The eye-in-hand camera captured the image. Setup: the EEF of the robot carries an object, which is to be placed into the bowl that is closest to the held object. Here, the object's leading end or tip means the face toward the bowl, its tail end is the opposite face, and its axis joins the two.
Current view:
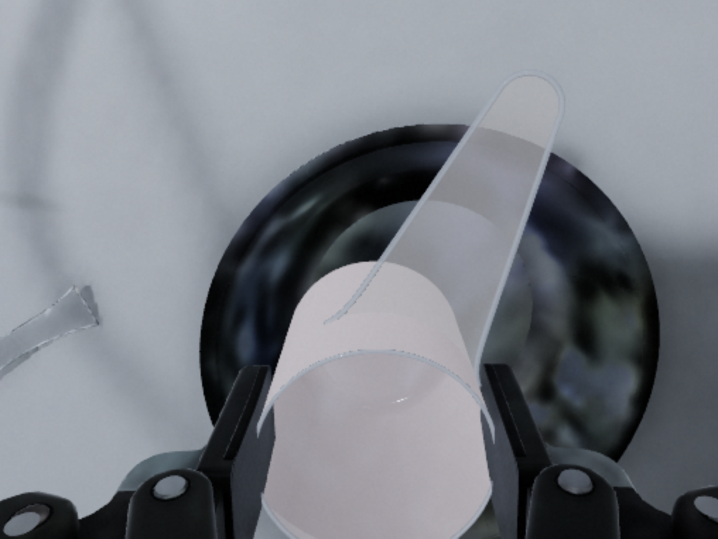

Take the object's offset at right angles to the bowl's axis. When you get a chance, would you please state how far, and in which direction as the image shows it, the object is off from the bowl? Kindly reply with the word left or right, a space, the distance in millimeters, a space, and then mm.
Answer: left 15.4 mm
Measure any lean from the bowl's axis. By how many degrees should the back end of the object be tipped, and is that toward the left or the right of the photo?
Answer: 4°, toward the right.
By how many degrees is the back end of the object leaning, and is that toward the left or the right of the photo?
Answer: 4°, toward the left.
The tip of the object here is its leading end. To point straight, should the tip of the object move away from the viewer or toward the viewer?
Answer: away
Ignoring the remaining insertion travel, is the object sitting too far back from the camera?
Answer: No.
